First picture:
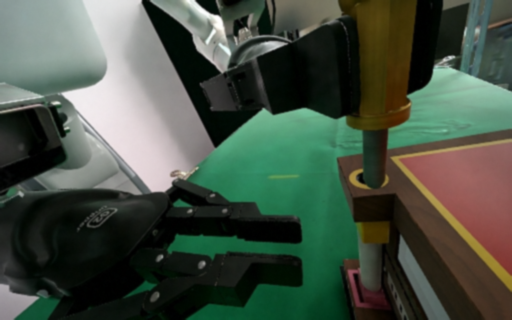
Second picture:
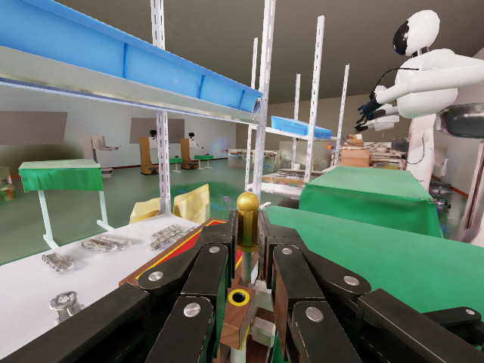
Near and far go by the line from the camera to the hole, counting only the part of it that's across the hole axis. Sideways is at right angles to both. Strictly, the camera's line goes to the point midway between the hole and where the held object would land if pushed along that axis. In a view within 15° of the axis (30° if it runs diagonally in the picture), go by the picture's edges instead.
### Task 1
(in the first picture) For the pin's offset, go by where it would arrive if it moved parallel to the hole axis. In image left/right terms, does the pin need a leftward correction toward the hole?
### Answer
Yes
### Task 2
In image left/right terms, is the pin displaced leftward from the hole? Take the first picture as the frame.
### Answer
No
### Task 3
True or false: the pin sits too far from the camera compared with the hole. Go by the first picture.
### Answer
False
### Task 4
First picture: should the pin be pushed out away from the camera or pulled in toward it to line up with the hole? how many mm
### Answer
pushed out away from the camera, 10 mm
